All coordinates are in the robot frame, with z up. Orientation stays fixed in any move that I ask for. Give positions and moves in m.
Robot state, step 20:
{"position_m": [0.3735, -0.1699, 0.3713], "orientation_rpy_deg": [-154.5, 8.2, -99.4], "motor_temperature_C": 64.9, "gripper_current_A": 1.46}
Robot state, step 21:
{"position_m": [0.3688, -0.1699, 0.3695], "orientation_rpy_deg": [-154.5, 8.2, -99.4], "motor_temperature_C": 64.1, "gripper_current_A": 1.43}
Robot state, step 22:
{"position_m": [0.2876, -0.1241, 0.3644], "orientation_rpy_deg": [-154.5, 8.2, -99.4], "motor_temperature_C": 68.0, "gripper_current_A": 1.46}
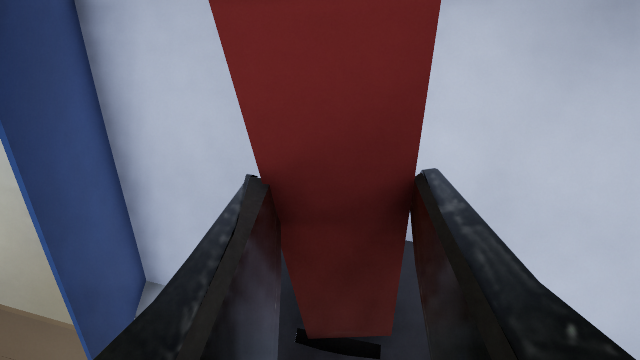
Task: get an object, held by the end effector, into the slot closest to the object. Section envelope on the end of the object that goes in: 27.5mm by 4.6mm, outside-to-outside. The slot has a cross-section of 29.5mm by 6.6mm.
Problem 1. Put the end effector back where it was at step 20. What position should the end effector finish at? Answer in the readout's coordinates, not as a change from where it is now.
[0.3735, -0.1699, 0.3713]
